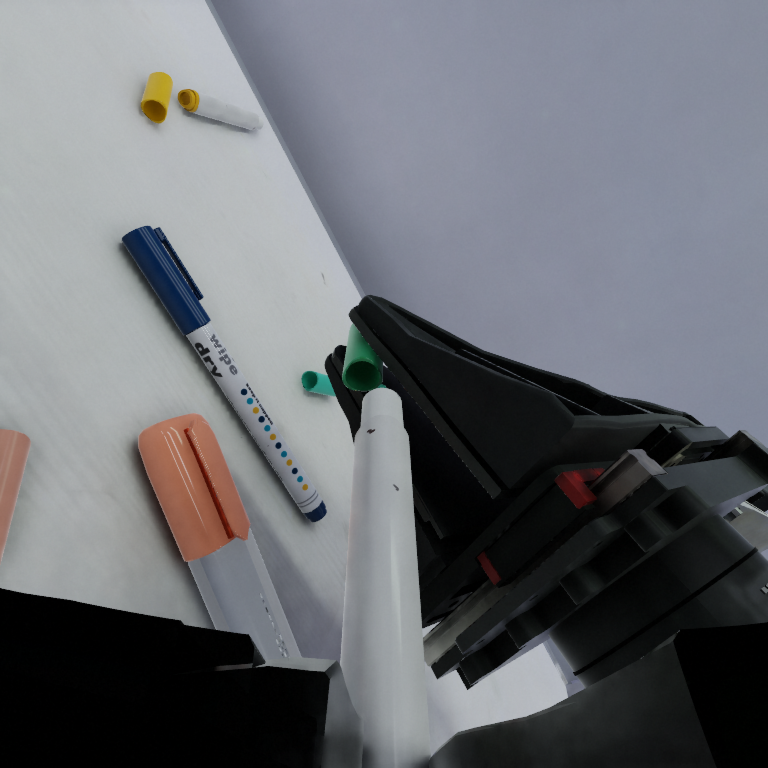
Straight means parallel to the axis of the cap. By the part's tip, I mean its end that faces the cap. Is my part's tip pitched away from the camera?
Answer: No.

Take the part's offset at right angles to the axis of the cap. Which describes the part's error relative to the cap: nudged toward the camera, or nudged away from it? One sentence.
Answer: It's nudged toward the camera.

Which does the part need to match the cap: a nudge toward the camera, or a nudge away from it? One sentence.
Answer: It needs a nudge away from the camera.

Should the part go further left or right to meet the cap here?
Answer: left
